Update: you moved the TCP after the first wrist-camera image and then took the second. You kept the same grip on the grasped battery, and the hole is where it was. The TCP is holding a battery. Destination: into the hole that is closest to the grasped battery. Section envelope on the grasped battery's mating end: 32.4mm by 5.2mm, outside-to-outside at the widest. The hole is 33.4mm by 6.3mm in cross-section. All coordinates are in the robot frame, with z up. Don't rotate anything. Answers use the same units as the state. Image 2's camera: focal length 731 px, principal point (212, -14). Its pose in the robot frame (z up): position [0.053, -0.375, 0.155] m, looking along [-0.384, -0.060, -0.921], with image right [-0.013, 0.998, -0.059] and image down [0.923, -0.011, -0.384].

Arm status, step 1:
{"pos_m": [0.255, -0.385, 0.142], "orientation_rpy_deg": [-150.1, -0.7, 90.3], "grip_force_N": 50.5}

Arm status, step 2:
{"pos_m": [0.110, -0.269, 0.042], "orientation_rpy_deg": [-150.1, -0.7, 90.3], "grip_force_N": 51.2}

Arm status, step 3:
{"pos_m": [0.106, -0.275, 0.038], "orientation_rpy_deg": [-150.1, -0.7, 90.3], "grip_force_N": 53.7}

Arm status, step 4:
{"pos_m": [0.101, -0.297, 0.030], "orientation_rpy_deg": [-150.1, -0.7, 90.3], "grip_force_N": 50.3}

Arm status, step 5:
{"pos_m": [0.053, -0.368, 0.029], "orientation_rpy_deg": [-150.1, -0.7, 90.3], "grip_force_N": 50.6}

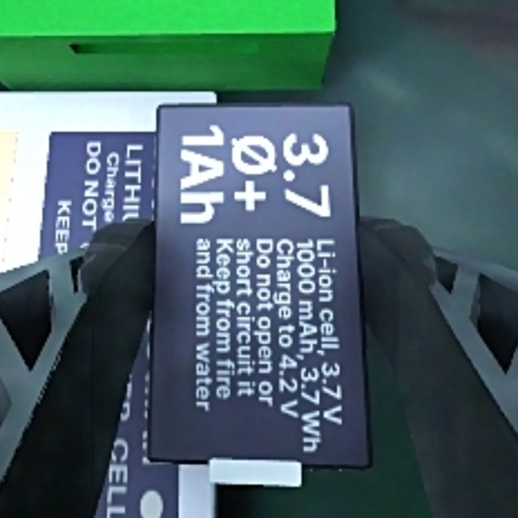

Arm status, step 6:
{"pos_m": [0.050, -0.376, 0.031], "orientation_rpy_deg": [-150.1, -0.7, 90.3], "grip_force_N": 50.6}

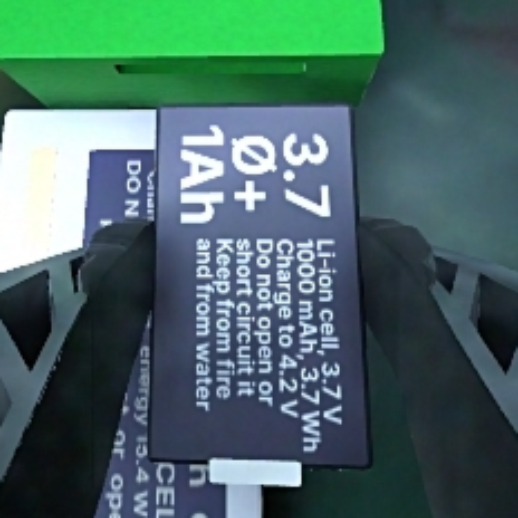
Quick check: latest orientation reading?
[-150.1, -0.7, 90.3]

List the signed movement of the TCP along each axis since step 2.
[-0.060, -0.107, -0.011]
